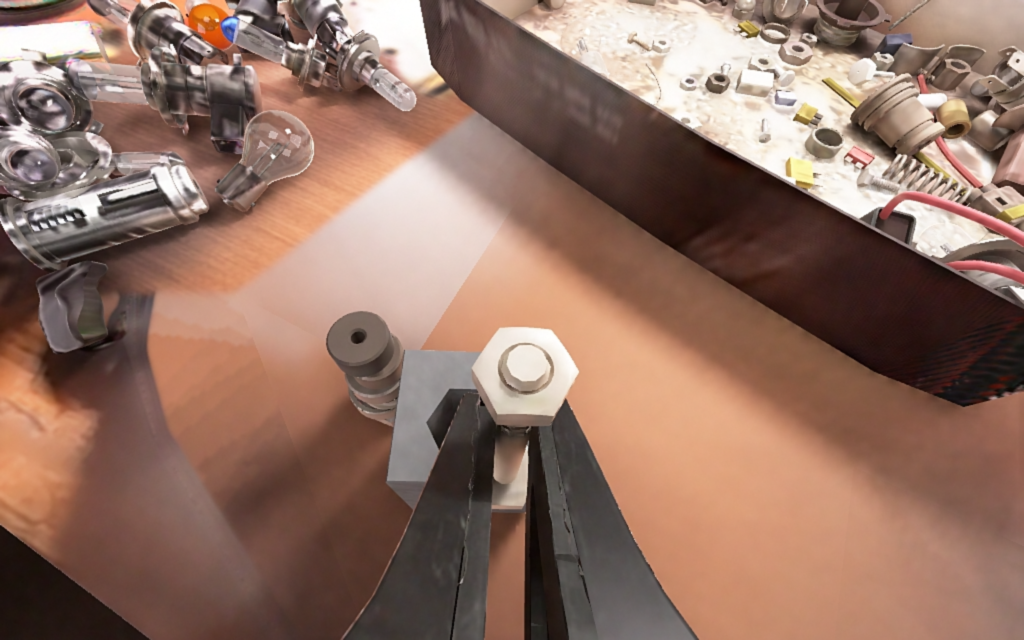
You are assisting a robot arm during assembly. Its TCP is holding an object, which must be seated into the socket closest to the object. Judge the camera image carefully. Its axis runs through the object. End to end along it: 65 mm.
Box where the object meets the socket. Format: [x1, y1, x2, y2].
[310, 270, 680, 640]
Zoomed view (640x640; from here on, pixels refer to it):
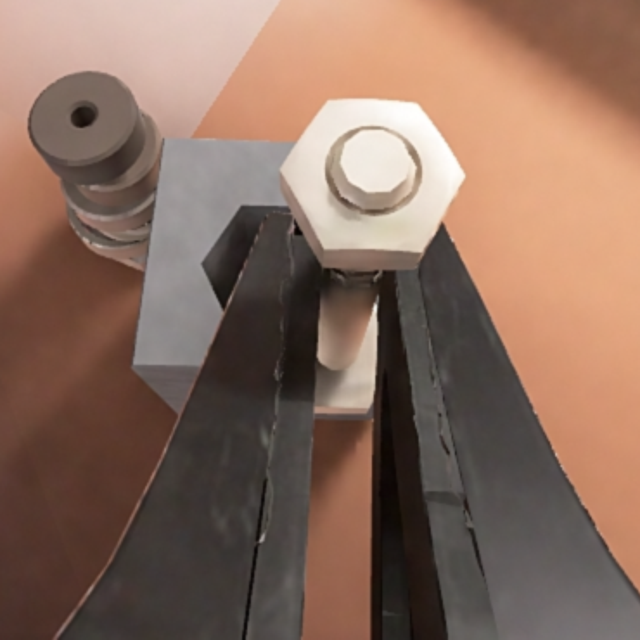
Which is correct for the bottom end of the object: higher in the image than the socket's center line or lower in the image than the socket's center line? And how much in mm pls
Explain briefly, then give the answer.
Bottom at (335, 357), socket at (272, 265)
Gap along the axis ≈ 0.4 mm
Pushed straight in, it lands at (335, 357)
Its miss has a component of 91.1 px down in the image
Scale that way ≈ 7.09 px/mm
Offset = 91.1 / 7.09 = 12.8 mm
Answer: 12.8 mm lower
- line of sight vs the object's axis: 11°
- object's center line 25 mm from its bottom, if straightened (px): (343, 312)
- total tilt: 0°
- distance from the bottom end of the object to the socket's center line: 15.9 mm
